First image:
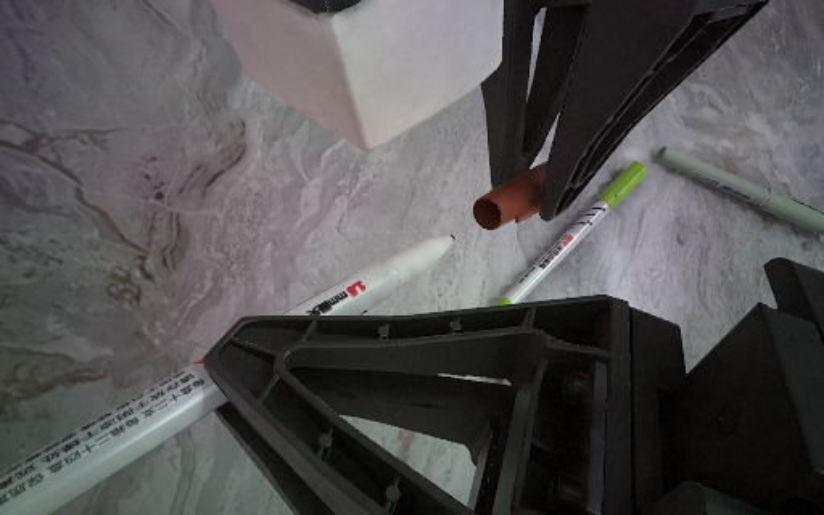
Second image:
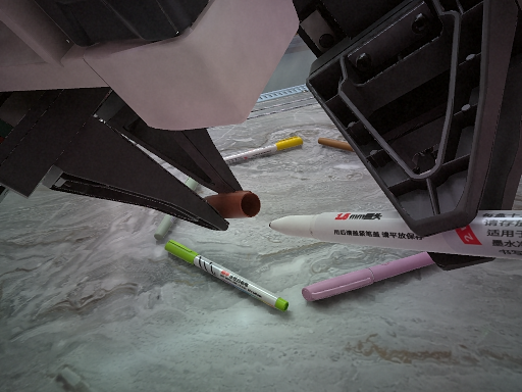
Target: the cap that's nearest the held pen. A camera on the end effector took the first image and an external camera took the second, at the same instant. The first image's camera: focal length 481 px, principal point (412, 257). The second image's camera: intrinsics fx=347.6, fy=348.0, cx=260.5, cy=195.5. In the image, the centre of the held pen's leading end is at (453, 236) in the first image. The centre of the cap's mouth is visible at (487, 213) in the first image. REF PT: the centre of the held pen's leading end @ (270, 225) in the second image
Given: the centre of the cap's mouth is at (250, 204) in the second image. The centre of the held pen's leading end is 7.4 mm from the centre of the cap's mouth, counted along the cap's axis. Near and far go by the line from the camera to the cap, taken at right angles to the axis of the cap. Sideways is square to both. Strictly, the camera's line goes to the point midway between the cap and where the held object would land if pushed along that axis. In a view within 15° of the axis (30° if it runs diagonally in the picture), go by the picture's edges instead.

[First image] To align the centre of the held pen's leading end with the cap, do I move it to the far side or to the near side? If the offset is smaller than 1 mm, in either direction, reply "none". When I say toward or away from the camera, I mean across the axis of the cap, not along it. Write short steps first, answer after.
The first image: leading end at (453, 236), cap at (487, 213)
The second image: leading end at (270, 225), cap at (250, 204)
Let g be the gap along the axis, d the offset away from the first image's camera, and s the offset downward in the first image
s ≈ 0.9 mm
In the first image it looks 12.3 mm out along the axis: 0.64 g + 0.77 d = 12.3
In the second image it looks 8.8 mm across the axis (down is positive): 0.93 d - 0.36 s = 8.8
Solving: g = 7.4 mm, d = 9.8 mm
Final answer: Near side
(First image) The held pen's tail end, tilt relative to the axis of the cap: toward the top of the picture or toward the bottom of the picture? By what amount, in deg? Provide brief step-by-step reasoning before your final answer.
Leading end at (453, 236)
50 mm back along its center line: (327, 312)
If it were straight, that would be at (327, 310)
The difference has a component of 1.8 px toward the bottom of the picture
At about 4.14 px/mm, that's 1.8 / 4.14 = 0.4 mm
Its tail end leans asin(0.4 / 50) = 0° that way
Final answer: 0 degrees
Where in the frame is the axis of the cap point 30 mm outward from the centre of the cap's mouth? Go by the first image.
(422, 251)
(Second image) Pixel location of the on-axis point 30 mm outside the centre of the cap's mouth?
(296, 202)
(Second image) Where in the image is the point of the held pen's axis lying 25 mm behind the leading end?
(311, 226)
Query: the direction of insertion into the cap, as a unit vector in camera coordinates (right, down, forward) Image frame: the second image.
[-0.56, 0.05, 0.82]
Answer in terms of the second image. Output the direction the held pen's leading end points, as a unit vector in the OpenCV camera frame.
[-0.57, 0.05, 0.82]
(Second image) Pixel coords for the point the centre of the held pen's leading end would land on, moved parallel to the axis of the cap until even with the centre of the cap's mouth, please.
(260, 224)
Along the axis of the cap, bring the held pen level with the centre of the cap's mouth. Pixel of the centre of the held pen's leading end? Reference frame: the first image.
(467, 228)
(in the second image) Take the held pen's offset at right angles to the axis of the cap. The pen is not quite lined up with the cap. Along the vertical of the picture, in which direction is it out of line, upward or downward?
Downward
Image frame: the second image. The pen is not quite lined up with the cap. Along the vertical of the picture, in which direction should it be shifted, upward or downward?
Upward
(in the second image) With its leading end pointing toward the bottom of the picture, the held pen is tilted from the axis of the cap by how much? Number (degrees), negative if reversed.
0
